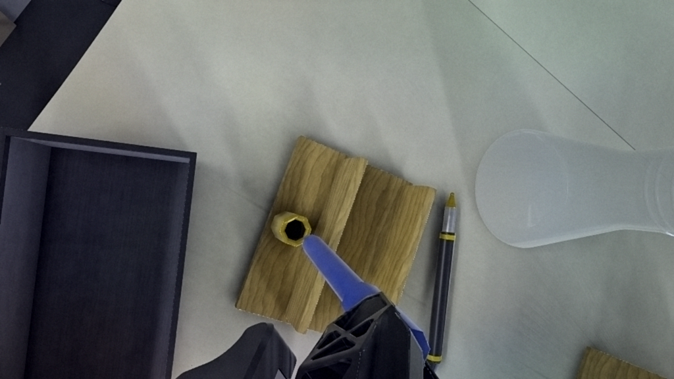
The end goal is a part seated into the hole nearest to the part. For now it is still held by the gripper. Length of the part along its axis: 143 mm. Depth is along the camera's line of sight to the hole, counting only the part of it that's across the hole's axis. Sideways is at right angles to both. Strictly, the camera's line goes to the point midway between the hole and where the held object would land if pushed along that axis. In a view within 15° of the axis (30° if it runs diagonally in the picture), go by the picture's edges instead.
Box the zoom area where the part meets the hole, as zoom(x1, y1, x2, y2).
zoom(260, 180, 360, 280)
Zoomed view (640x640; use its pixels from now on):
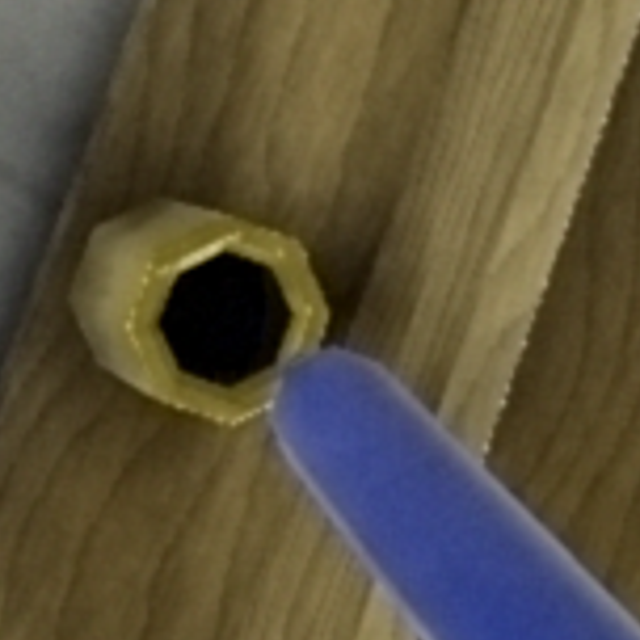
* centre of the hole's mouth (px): (229, 320)
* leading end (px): (298, 369)
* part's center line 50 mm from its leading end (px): (435, 529)
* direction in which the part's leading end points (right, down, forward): [-0.26, -0.12, 0.96]
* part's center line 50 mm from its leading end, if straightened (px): (478, 456)
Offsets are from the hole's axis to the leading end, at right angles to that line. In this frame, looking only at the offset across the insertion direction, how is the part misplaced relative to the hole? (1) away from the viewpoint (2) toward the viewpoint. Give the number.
1
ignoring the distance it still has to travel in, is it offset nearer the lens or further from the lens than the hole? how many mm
further from the lens, 6.7 mm
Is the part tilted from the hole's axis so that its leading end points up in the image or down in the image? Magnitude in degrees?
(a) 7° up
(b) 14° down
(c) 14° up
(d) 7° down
a
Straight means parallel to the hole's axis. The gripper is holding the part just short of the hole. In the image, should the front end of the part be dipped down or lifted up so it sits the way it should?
down
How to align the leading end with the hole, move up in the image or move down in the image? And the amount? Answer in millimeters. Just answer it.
up, 1.4 mm
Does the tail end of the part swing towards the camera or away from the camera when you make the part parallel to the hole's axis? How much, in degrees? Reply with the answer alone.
away, 1°
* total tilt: 7°
